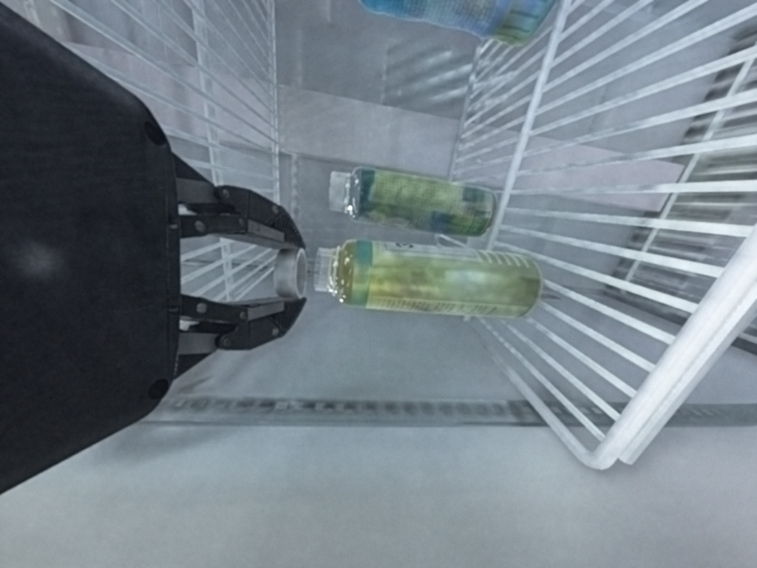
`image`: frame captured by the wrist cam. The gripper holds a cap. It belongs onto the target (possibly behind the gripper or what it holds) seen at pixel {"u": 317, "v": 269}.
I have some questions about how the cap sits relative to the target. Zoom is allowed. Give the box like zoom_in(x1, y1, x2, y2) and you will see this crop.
zoom_in(250, 210, 350, 310)
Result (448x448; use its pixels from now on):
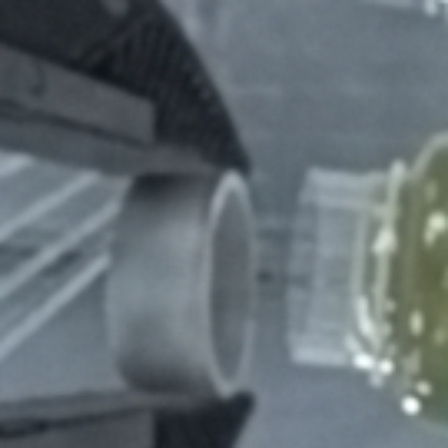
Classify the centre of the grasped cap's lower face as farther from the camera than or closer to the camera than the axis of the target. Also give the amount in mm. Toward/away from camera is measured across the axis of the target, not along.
Unclear from this view: probably between 11.0 mm closer and 6.0 mm farther. I'd look again from closer, or from another side.
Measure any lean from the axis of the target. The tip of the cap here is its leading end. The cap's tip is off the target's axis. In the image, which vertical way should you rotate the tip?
Down
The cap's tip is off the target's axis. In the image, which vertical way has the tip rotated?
Up
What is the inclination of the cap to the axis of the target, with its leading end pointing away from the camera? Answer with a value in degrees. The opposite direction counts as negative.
0
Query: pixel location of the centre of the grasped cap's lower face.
(233, 285)
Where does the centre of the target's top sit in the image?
(303, 265)
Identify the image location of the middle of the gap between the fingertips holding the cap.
(188, 283)
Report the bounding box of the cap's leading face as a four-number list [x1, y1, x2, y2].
[206, 172, 255, 397]
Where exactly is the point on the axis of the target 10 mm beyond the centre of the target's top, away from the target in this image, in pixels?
(245, 259)
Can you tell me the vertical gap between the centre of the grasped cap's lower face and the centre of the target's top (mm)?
12.2
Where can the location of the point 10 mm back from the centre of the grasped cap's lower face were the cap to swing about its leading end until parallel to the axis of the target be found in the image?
(174, 280)
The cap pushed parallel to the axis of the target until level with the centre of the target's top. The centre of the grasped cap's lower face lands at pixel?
(303, 292)
